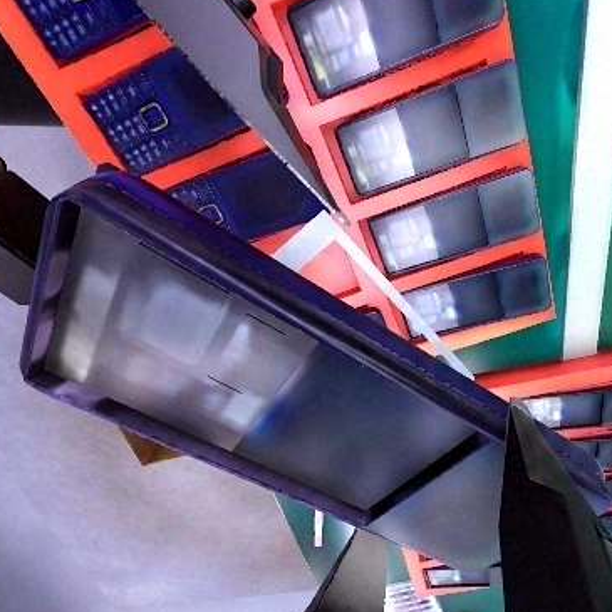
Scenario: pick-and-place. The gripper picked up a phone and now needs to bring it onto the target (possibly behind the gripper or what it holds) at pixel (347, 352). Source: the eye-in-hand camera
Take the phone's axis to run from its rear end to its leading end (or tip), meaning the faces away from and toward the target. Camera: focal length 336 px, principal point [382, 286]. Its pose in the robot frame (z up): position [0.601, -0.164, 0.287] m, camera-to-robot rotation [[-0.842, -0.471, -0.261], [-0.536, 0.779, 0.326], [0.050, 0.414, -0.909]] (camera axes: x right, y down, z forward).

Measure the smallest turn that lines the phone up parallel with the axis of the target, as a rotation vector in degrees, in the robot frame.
[8, -3, 0]
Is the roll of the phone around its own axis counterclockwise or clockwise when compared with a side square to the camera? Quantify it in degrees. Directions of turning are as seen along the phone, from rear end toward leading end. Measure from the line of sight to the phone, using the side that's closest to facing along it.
Clockwise, 24 degrees
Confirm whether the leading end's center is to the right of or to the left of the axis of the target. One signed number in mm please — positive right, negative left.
0
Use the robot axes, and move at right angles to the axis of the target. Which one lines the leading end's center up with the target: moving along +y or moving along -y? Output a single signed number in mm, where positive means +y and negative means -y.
0
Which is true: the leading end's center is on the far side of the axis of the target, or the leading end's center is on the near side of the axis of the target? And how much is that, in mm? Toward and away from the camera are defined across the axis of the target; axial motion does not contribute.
0 mm
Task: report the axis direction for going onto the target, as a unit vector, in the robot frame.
[0.00, 0.00, -1.00]
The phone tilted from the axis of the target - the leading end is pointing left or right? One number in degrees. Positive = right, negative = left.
6
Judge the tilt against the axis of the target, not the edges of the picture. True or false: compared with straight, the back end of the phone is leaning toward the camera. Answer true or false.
false
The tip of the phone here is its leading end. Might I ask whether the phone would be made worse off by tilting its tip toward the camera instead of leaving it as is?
Yes
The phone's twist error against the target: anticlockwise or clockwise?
The twist error is anticlockwise.
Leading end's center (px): [343, 403]
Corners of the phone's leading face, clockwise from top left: [106, 150], [603, 456], [463, 532], [57, 344]
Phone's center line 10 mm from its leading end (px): [335, 438]
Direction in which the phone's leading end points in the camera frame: [0.06, -0.50, 0.87]
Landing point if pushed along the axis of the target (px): [347, 352]
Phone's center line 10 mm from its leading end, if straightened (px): [340, 436]
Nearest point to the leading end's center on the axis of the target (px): [343, 402]
